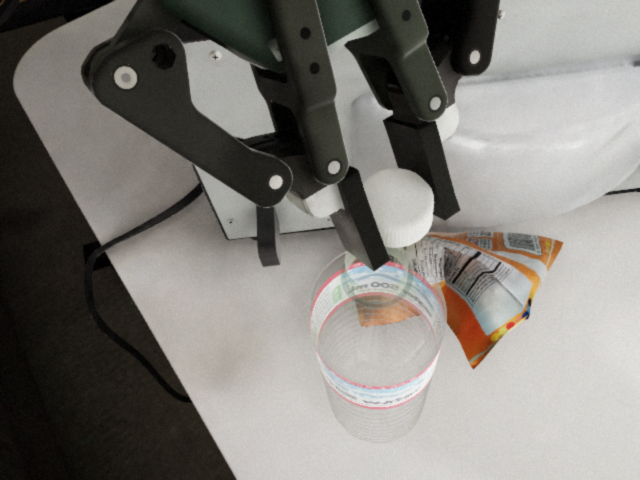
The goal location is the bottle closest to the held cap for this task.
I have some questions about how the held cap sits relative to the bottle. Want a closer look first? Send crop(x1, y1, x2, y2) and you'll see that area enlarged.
crop(330, 170, 510, 350)
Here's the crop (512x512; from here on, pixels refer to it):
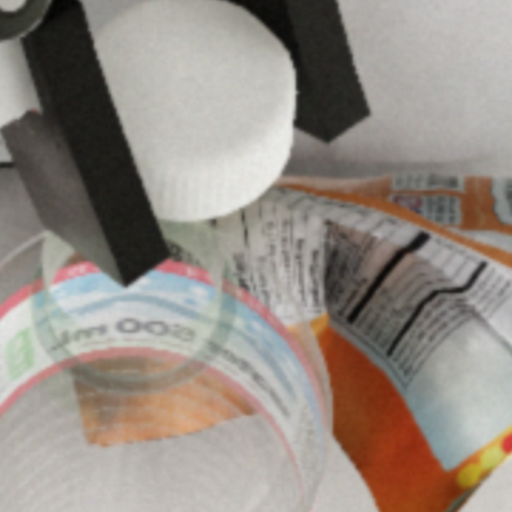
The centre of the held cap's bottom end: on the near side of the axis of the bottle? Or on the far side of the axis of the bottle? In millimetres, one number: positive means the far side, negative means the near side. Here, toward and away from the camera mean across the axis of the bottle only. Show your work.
Bottom at x=183, y=128, bottle at x=132, y=296
Gap along the axis ≈ 22.4 mm
Pushed straight on, it lands at x=178, y=215
Its miss has a component of 82.0 px to the far side
Scale that way ≈ 6.3 px/mm
Offset = 82.0 / 6.3 = 13.0 mm
Answer: 13.0
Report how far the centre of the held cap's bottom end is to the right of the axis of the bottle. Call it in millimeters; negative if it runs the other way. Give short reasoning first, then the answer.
Bottom at x=183, y=128, bottle at x=132, y=296
Gap along the axis ≈ 22.4 mm
Pushed straight on, it lands at x=178, y=215
Its miss has a component of 43.6 px right
Scale that way ≈ 7.23 px/mm
Offset = 43.6 / 7.23 = 6.0 mm
Answer: 6.0
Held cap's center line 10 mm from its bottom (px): x=184, y=83
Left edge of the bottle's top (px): x=28, y=292
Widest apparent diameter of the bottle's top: 207 px
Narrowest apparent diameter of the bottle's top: 182 px
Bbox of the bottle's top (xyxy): [29, 207, 236, 391]
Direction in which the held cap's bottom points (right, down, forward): [0.10, 0.51, 0.85]
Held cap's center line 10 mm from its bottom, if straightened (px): x=185, y=83
